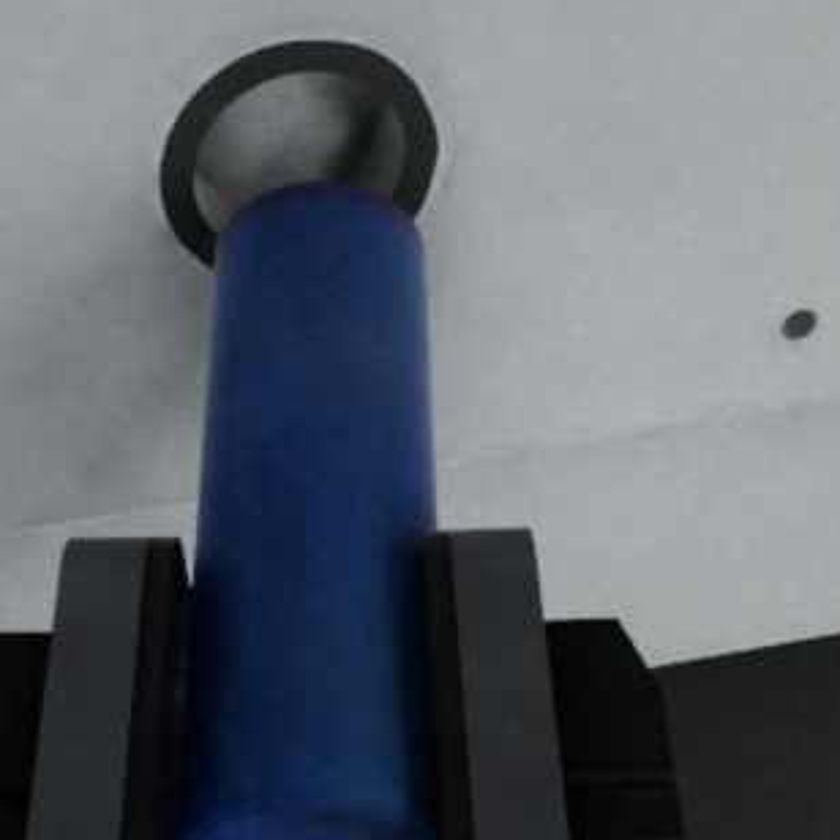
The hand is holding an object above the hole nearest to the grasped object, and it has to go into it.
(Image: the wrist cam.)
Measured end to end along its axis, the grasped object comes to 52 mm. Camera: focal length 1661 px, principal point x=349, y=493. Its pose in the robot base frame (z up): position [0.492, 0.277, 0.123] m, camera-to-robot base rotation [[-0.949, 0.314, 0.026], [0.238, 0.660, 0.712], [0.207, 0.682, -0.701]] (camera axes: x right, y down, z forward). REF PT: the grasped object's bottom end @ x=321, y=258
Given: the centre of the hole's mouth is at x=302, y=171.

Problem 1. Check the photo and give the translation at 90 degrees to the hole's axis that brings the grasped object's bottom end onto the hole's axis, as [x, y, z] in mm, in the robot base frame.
[-0.7, -4.1, 0.0]

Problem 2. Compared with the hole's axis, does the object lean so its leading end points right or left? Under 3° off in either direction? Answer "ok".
Right

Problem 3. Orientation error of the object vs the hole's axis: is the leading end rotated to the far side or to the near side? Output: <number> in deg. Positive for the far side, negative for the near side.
-3

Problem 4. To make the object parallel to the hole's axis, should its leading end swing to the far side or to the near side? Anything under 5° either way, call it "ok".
ok

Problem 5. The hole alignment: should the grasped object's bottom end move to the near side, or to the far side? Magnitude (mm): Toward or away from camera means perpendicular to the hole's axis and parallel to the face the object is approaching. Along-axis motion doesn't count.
4.1 mm to the near side

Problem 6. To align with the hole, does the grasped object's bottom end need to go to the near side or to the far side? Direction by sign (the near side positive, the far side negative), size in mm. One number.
4.1

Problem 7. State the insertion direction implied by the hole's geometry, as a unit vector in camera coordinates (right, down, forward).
[-0.21, -0.68, 0.70]

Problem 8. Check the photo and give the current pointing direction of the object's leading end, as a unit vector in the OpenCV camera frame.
[0.00, -0.77, 0.64]

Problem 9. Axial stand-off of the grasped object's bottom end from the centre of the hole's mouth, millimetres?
5.6 mm

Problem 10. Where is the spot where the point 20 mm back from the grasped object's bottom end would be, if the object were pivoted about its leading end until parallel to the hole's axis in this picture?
x=378, y=428

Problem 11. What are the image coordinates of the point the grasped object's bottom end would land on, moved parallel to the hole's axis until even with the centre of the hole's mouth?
x=307, y=216

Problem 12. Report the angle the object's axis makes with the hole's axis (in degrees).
13
